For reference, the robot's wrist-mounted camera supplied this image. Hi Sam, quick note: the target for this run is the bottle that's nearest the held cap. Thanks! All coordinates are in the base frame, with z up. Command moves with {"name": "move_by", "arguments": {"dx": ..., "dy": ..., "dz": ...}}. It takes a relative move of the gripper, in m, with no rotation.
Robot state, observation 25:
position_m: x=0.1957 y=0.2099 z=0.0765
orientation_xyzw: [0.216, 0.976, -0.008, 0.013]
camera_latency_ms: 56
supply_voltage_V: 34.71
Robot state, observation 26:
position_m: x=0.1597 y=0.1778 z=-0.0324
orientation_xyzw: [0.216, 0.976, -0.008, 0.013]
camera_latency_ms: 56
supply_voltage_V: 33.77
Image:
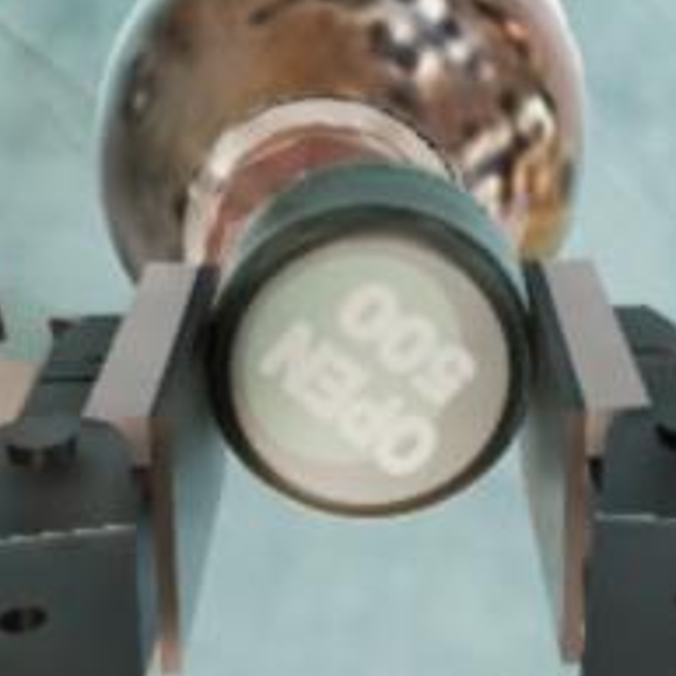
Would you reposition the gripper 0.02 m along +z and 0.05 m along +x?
{"name": "move_by", "arguments": {"dx": 0.0500, "dy": 0.0000, "dz": 0.0200}}
